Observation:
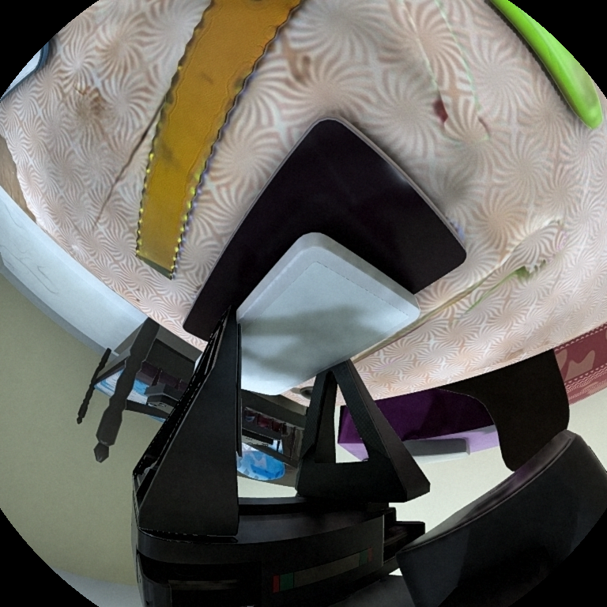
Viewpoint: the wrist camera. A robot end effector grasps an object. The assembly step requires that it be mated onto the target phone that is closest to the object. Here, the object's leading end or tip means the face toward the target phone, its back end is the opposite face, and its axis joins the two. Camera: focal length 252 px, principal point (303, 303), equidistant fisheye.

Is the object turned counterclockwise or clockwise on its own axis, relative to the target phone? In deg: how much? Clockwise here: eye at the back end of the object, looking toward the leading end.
1 deg clockwise

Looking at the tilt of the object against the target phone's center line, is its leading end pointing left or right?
left

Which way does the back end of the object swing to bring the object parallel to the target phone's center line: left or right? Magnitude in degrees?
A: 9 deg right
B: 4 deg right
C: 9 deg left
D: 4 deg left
C

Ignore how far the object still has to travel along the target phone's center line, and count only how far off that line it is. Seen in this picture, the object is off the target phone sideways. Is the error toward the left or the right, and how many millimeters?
Toward the right, 1.9 mm

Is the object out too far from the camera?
Yes

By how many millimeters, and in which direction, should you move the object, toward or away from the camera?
14.4 mm toward the camera
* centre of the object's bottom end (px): (285, 339)
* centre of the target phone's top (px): (288, 302)
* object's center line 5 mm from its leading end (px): (285, 349)
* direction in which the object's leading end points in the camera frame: [-0.03, -0.78, 0.63]
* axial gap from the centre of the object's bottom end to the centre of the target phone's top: 10.1 mm
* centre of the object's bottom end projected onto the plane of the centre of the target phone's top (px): (288, 322)
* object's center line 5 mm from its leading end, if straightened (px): (283, 348)
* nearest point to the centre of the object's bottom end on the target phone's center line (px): (284, 321)
